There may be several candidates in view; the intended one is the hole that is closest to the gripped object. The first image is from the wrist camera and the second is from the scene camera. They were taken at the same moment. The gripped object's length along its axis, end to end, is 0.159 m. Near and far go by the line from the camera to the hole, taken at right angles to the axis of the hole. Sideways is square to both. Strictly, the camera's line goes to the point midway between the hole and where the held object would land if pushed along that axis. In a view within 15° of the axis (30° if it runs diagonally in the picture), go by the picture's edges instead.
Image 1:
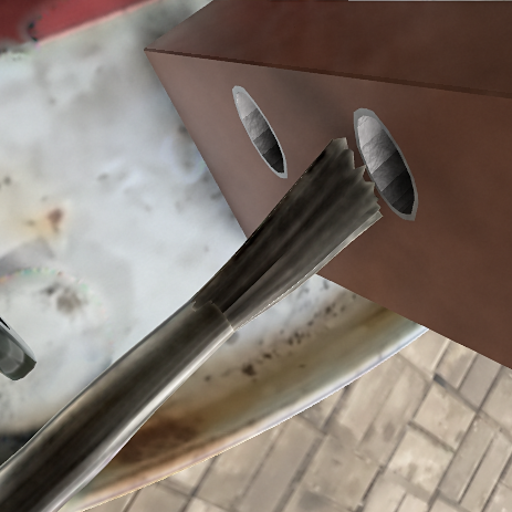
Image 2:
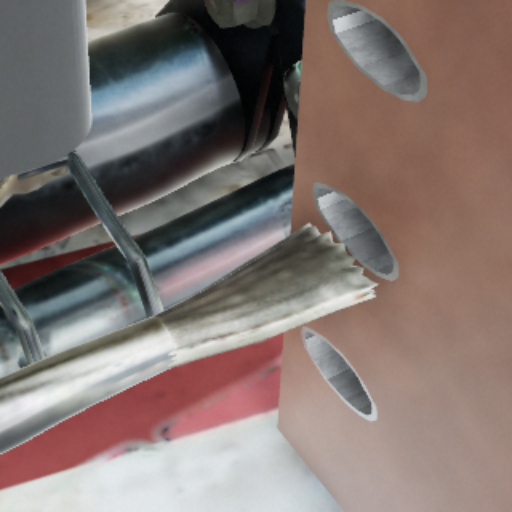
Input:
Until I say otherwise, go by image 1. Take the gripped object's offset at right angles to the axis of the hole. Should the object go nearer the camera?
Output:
Yes
